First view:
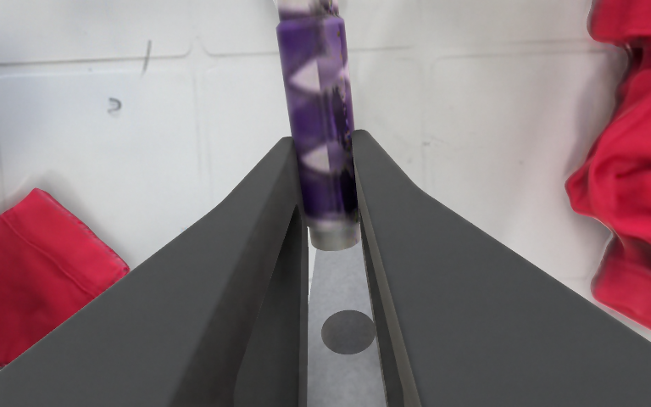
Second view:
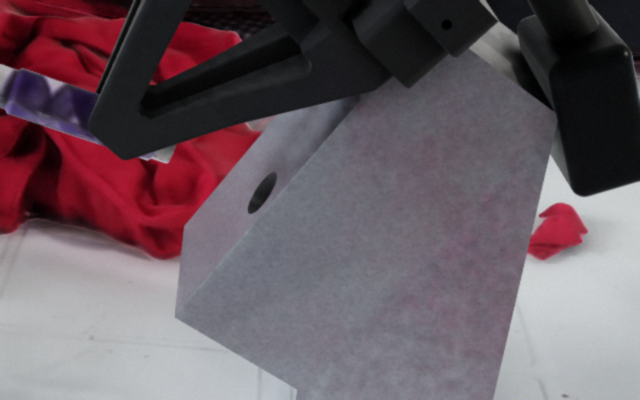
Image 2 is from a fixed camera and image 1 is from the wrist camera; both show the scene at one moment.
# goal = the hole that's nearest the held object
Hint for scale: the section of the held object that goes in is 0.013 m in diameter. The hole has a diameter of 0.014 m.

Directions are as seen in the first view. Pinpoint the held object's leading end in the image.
(336, 239)
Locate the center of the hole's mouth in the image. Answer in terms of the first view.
(348, 331)
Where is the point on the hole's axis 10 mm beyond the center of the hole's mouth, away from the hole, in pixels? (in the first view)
(345, 305)
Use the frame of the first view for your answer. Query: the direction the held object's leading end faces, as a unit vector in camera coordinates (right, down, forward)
[0.12, 0.92, 0.36]
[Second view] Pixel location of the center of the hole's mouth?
(262, 192)
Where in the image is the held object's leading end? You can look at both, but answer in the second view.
(173, 144)
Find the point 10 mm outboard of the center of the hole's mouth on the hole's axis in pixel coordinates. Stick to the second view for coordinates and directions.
(234, 174)
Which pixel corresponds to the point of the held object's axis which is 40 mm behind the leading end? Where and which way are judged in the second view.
(33, 97)
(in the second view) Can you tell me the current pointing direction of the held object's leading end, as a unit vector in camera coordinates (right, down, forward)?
[0.91, 0.31, 0.26]
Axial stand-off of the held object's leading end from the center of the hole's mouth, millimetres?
29 mm
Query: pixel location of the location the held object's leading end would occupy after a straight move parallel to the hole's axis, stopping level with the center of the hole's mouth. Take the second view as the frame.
(258, 199)
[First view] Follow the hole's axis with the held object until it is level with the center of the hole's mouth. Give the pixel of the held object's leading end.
(345, 324)
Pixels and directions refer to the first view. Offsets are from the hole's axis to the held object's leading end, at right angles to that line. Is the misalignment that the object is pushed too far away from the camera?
Yes
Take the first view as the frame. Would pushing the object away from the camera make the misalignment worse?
Yes
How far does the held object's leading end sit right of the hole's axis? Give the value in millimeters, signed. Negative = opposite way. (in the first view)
0
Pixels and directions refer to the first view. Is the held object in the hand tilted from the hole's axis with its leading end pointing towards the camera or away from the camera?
Towards
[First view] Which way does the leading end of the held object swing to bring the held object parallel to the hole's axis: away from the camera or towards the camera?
Away
